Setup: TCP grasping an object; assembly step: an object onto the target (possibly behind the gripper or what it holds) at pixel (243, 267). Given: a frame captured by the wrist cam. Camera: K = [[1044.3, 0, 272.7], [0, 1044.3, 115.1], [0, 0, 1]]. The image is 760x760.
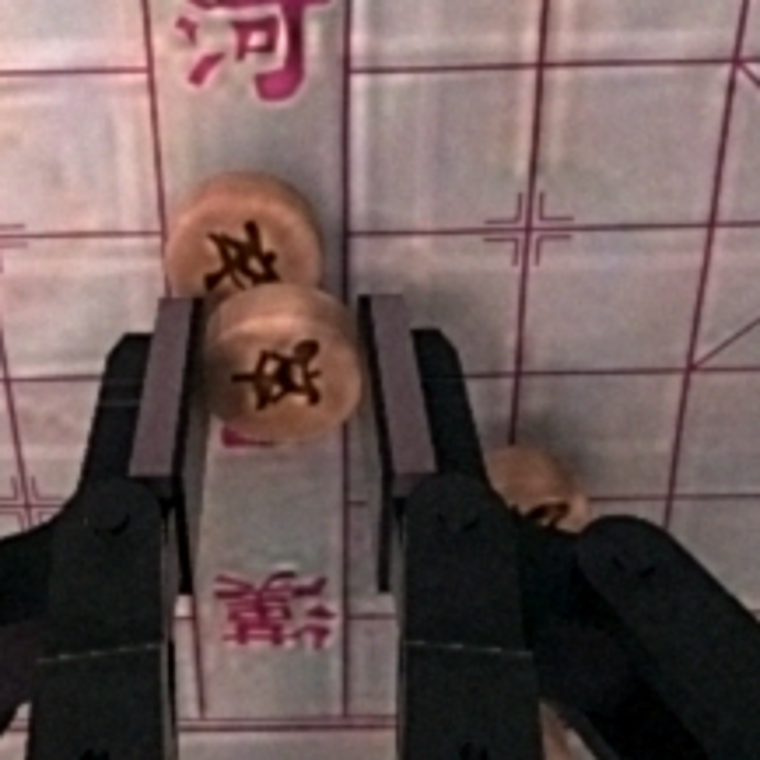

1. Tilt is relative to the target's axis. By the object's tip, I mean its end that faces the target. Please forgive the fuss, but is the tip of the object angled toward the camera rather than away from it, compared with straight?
Yes
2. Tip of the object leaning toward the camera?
Yes
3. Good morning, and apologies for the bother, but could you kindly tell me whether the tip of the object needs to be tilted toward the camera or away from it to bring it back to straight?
Away
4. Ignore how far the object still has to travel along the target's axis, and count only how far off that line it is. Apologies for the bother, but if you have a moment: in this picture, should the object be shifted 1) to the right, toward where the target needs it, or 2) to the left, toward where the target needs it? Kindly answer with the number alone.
2
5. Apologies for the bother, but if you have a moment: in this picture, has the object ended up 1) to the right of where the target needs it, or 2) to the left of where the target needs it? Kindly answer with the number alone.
1
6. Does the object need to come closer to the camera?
Yes.
